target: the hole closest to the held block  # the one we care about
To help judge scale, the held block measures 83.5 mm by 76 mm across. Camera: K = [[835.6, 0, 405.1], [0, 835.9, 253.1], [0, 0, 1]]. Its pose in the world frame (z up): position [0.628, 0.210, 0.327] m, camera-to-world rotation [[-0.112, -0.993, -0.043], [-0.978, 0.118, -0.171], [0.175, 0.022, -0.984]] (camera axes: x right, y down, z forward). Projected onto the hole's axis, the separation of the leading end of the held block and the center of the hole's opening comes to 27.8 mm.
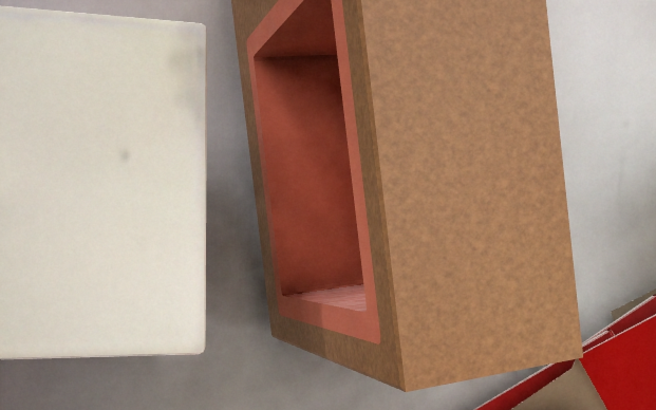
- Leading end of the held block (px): (196, 202)
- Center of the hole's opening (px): (300, 163)
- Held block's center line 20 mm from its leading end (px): (119, 200)
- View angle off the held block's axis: 87°
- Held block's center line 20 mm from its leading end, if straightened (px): (119, 209)
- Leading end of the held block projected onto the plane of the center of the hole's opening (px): (294, 192)
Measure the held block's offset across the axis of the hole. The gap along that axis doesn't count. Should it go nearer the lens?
Yes
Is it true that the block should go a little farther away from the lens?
No
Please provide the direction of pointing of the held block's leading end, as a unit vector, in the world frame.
[-0.13, -0.98, -0.13]
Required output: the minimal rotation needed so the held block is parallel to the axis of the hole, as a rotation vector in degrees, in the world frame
[4, -1, 7]
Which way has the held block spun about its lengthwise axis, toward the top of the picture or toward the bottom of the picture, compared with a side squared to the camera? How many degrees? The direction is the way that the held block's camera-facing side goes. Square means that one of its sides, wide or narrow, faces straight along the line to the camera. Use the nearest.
5° up
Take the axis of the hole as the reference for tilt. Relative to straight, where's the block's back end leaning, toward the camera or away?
It's leaning away from the camera.
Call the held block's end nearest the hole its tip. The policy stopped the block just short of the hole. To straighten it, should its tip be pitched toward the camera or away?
Its tip should be pitched away from the camera.
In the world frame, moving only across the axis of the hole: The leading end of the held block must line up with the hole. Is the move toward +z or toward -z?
+z
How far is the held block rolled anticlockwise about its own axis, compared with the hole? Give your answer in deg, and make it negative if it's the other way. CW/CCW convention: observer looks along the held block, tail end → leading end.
1
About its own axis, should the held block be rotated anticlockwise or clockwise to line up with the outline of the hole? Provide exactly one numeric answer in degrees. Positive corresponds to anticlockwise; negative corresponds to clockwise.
-1
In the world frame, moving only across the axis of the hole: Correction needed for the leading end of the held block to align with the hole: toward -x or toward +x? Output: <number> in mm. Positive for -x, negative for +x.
-7.4
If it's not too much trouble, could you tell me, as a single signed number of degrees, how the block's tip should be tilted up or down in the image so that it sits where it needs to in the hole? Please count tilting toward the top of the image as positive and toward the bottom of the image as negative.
+7°
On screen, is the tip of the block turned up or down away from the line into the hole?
down
